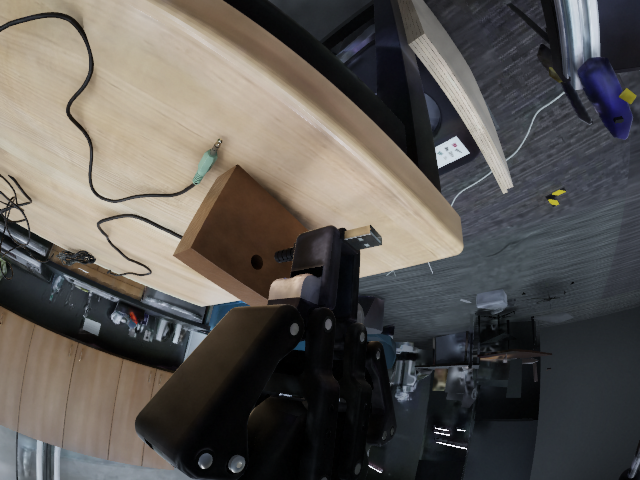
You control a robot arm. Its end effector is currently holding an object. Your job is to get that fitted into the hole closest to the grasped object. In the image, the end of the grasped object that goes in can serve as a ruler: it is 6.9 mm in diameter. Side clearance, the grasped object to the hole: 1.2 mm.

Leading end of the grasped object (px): (277, 257)
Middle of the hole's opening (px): (257, 262)
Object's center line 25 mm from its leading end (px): (315, 248)
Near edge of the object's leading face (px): (274, 258)
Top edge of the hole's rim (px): (255, 254)
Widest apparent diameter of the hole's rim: 16 px
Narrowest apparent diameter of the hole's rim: 12 px
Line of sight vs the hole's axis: 40°
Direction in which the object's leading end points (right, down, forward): [-0.82, 0.20, 0.54]
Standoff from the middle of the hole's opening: 21 mm
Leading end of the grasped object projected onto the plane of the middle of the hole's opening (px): (253, 262)
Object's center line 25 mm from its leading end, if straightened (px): (313, 249)
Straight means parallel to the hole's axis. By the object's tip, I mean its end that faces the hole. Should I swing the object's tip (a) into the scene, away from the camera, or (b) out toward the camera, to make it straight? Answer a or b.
a
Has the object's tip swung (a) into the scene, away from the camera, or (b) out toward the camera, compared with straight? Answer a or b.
b
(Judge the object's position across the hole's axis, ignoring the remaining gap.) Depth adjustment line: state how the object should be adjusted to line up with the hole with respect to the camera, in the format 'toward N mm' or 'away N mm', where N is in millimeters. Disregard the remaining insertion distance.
away 3 mm
